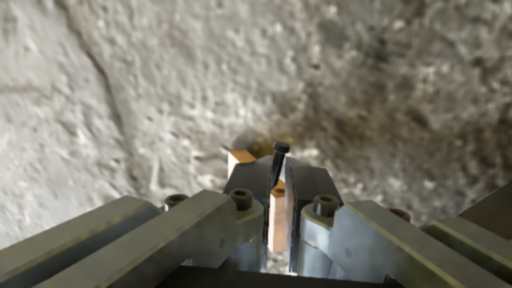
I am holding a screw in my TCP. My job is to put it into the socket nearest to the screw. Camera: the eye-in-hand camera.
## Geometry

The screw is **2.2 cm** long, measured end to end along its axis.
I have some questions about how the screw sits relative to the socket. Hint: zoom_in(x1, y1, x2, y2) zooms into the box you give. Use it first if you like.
zoom_in(170, 110, 290, 230)
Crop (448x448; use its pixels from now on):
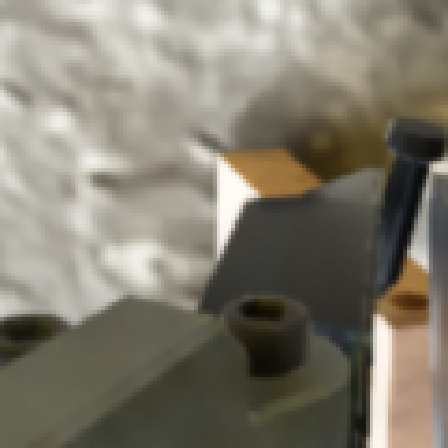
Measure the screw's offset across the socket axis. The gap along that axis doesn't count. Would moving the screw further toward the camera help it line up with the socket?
No
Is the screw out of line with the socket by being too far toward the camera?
Yes
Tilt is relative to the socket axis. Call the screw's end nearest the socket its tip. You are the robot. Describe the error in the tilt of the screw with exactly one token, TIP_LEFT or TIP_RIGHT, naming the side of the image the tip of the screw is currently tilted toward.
TIP_LEFT
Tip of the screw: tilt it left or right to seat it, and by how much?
Right by 11°
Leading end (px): (376, 297)
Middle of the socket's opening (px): (410, 301)
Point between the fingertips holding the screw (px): (405, 194)
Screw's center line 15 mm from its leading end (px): (406, 183)
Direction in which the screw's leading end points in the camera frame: [-0.21, 0.93, 0.30]
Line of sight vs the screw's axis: 65°
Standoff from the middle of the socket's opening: 4.9 mm
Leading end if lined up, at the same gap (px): (411, 266)
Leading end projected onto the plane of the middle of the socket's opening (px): (375, 333)
